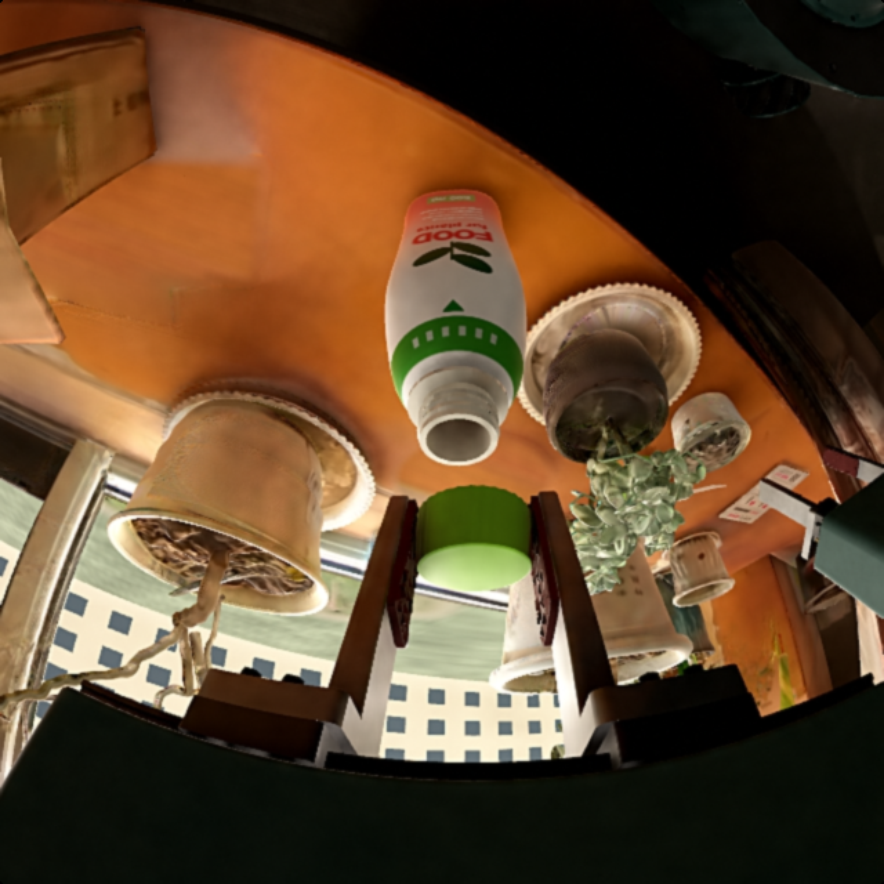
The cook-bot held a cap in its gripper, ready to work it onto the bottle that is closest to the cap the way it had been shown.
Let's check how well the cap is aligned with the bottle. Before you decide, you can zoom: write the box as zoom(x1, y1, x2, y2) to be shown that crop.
zoom(310, 330, 600, 620)
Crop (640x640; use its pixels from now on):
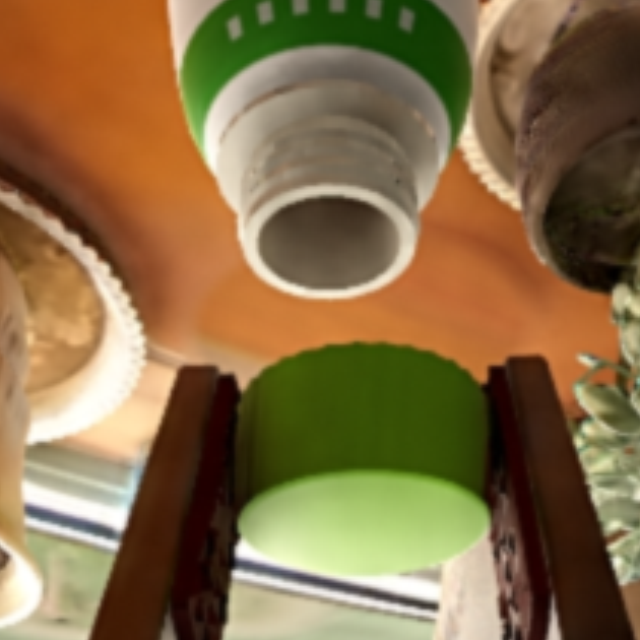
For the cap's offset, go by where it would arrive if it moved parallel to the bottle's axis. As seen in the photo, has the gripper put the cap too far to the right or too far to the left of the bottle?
It has put it too far to the right.
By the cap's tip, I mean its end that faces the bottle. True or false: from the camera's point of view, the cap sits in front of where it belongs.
False
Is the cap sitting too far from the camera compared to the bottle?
Yes
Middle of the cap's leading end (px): [362, 414]
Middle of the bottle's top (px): [329, 245]
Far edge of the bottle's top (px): [331, 299]
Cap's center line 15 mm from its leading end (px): [364, 521]
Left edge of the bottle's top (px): [241, 248]
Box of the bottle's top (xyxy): [243, 184, 414, 299]
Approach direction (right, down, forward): [0.01, -0.75, 0.66]
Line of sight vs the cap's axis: 58 degrees
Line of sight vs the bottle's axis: 49 degrees
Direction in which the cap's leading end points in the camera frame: [0.02, -0.74, 0.67]
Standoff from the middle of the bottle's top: 27.1 mm
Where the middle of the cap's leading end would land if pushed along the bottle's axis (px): [356, 252]
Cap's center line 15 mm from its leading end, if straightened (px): [365, 522]
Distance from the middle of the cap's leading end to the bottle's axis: 4.2 mm
